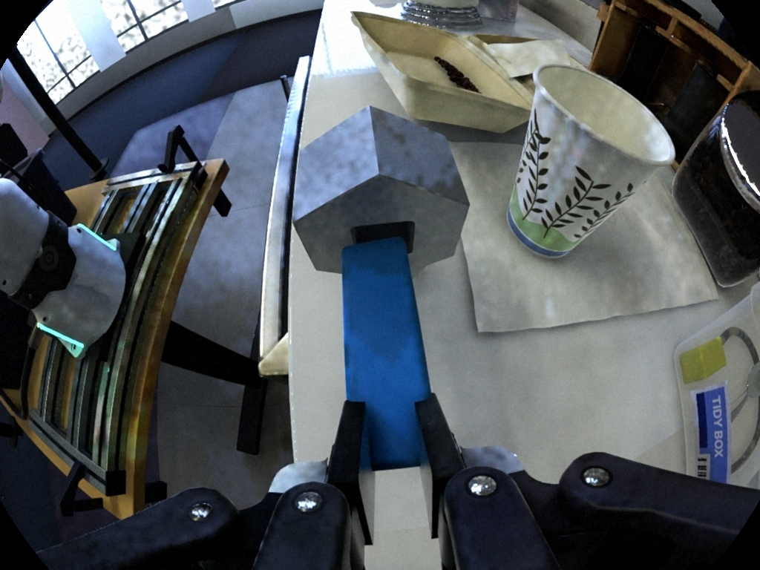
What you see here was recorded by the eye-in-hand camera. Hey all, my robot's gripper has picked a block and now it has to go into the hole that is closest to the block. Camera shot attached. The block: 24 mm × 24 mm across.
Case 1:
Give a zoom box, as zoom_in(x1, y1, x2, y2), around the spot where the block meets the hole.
zoom_in(180, 180, 540, 540)
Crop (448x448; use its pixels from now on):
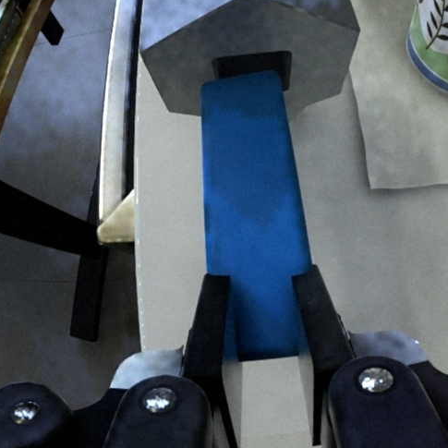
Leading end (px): (244, 97)
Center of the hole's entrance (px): (253, 75)
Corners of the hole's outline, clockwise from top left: (210, 58), (292, 49), (289, 91), (219, 98)
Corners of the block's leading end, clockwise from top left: (199, 79), (277, 66), (283, 112), (216, 123)
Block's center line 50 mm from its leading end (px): (261, 251)
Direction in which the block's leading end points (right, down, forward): [-0.09, -0.82, 0.56]
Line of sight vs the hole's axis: 57 degrees
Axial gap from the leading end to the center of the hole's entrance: 8.1 mm
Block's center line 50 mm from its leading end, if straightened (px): (261, 256)
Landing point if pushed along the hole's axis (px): (242, 76)
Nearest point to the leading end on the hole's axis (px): (255, 96)
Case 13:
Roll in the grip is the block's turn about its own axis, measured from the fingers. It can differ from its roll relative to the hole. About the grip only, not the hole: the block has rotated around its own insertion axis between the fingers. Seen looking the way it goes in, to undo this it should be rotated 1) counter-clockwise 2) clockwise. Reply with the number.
2
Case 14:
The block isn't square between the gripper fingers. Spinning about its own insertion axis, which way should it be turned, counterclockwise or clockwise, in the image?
clockwise
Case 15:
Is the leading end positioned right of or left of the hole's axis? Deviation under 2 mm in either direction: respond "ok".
Left
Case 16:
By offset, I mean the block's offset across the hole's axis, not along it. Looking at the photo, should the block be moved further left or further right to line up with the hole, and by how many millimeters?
Further right, 3.6 mm
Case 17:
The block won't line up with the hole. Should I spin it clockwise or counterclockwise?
Spin it 5° clockwise.
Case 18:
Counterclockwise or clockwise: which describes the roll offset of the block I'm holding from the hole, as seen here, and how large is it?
Counterclockwise, 5°.
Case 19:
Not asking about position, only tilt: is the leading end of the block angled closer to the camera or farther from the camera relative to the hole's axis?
Farther
